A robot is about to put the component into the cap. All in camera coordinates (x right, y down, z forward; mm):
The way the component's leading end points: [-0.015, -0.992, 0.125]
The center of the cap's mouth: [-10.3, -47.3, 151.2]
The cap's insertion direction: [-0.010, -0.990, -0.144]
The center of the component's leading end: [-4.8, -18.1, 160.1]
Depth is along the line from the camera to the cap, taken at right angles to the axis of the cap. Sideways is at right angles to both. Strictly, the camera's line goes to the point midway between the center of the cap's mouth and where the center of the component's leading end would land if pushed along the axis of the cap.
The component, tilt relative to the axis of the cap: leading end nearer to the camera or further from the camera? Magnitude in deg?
Further, 15°
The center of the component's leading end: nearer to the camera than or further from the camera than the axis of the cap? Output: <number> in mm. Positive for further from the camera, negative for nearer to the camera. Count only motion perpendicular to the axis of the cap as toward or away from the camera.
4.3
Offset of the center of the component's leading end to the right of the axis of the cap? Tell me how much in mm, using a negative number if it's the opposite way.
5.5
